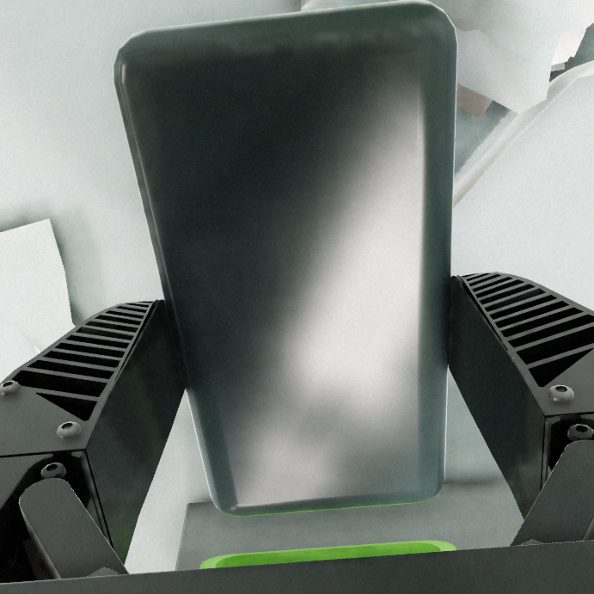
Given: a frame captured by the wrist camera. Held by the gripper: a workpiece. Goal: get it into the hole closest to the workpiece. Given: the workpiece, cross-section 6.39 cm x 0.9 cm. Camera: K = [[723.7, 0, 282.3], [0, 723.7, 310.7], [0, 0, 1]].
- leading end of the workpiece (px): x=328, y=503
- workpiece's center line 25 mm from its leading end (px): x=321, y=439
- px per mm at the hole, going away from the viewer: 2.5
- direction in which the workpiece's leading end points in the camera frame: [0.10, 0.82, 0.56]

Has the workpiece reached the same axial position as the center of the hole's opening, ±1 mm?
no
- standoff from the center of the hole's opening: 18.0 mm
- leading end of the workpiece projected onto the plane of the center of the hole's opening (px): x=332, y=554

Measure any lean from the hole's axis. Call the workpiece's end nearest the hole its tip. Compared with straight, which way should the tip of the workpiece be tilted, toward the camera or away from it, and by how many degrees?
Toward the camera, 11°

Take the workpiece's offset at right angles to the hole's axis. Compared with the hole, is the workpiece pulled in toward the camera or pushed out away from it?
Pushed out

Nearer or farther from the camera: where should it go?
nearer

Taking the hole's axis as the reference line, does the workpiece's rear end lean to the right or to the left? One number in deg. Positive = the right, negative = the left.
-1

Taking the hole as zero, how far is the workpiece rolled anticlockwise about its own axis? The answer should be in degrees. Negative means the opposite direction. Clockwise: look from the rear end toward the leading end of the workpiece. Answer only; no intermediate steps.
-1
